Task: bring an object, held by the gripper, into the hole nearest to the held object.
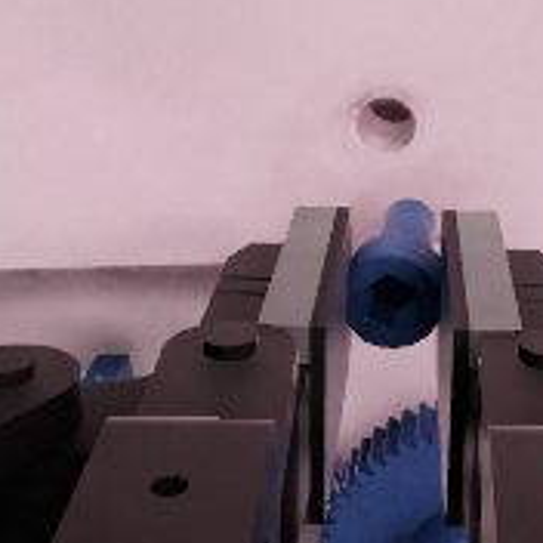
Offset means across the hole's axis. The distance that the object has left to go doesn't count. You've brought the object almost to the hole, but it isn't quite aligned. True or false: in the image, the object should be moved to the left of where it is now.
True
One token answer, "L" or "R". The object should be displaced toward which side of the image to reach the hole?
L
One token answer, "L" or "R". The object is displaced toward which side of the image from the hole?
R
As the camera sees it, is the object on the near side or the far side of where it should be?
the far side
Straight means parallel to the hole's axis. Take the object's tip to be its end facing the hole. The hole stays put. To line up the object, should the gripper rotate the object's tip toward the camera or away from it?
Rotate the tip 5° toward the camera.
